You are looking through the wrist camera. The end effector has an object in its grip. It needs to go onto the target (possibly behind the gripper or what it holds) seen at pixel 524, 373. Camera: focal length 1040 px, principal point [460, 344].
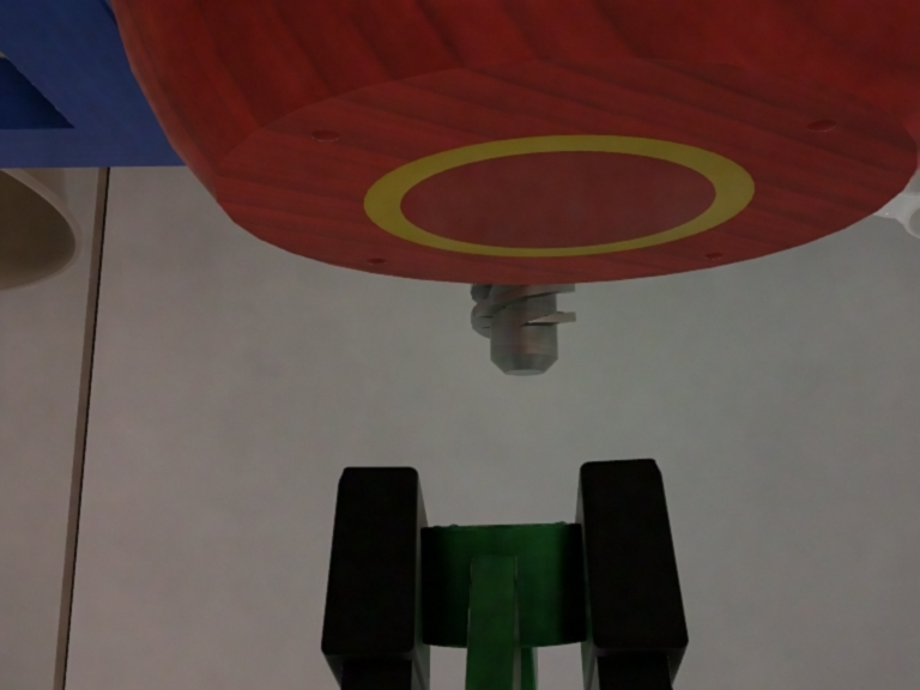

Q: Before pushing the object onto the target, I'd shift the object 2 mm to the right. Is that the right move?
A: No. Swing the object's back end 2° to the left and 3° toward the viewer, pivoting on its leading end. Then make that move, and push it straight on.
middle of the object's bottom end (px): [502, 523]
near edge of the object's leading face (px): [501, 523]
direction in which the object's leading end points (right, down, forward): [-0.03, -0.99, 0.16]
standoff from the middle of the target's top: 15 mm
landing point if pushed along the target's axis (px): [503, 371]
